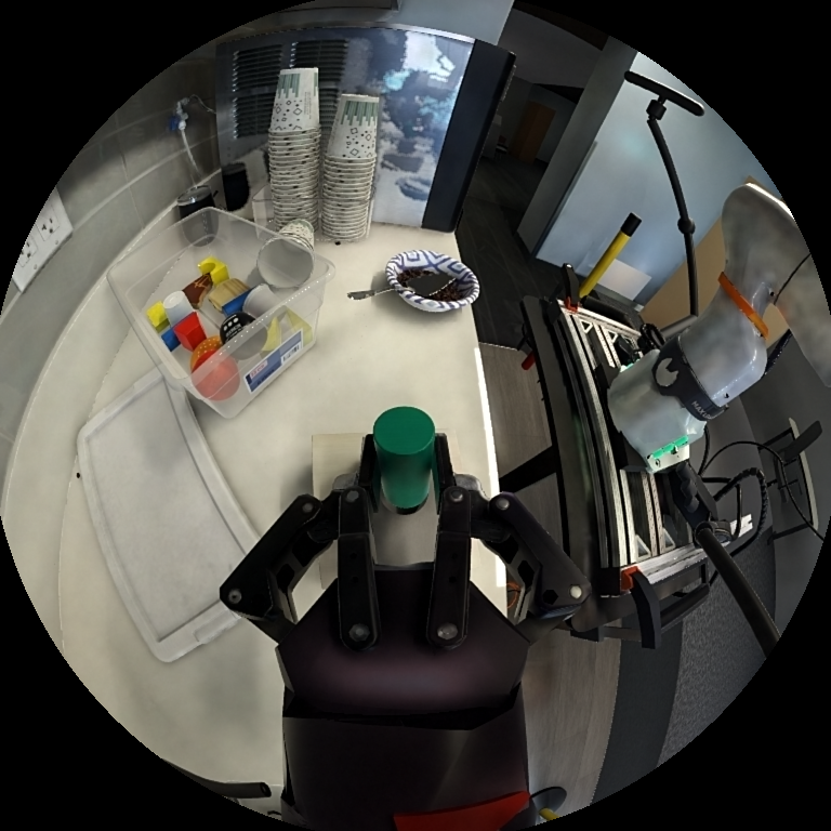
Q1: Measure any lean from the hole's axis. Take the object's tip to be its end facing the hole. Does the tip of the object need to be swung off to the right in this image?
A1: No.
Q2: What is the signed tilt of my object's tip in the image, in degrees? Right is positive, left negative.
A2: 10°
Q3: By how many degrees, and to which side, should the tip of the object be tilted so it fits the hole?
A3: 10° to the left
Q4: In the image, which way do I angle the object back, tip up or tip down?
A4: Tip up
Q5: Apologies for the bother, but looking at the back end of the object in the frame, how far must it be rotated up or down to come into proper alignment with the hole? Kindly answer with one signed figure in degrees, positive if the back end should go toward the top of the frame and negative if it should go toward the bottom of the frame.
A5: -13°
